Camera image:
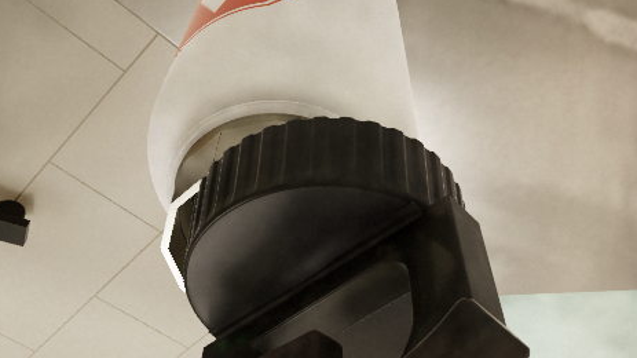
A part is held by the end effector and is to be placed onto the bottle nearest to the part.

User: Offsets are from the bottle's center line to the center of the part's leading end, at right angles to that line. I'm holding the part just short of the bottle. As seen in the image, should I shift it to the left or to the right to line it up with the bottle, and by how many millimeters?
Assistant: To the left, 14.6 mm
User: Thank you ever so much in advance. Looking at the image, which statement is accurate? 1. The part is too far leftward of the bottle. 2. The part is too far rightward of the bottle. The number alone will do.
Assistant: 2
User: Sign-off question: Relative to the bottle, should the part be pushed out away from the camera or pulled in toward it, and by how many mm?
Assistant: Out away from the camera, 17.3 mm
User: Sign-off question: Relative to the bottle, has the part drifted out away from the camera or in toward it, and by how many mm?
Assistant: In toward the camera, 17.3 mm
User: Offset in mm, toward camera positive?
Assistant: 17.3 mm
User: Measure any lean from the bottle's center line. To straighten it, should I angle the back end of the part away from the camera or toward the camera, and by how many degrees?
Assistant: Toward the camera, 4 degrees
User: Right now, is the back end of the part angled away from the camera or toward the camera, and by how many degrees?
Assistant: Away from the camera, 4 degrees
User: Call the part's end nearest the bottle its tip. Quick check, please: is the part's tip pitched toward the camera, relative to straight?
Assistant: Yes
